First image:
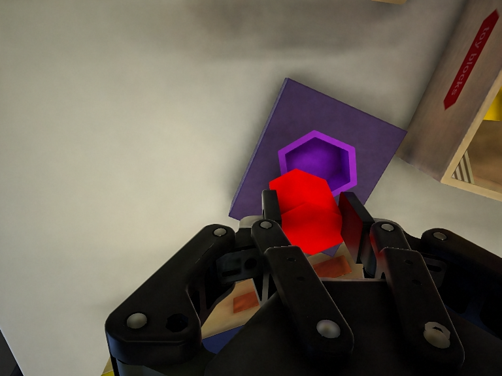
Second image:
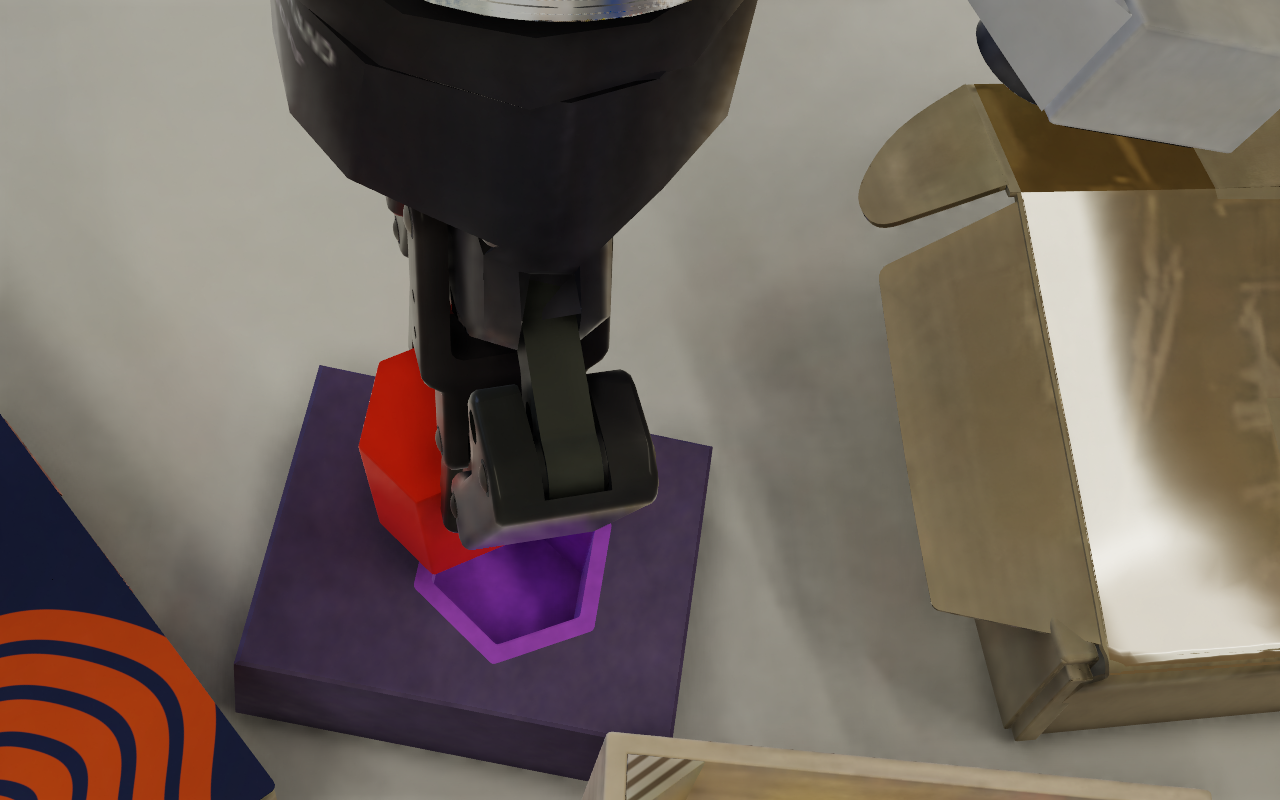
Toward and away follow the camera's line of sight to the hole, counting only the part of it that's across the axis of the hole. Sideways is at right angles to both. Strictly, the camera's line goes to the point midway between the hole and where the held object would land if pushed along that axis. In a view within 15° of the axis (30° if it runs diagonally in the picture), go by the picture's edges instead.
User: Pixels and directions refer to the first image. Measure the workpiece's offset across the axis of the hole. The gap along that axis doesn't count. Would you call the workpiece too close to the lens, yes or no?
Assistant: No
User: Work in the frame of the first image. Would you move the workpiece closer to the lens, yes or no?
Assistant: Yes
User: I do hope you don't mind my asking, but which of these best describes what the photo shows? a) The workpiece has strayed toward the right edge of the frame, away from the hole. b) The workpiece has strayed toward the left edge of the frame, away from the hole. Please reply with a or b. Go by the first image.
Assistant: b
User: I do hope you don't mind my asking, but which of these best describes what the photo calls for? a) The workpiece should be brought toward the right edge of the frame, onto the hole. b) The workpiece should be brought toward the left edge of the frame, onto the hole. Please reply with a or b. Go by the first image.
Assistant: a
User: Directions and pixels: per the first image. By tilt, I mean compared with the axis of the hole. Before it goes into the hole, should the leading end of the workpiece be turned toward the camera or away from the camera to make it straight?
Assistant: away
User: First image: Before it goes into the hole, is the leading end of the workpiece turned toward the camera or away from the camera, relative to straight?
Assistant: toward
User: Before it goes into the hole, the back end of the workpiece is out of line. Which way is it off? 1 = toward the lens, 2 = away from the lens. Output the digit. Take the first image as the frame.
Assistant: 2
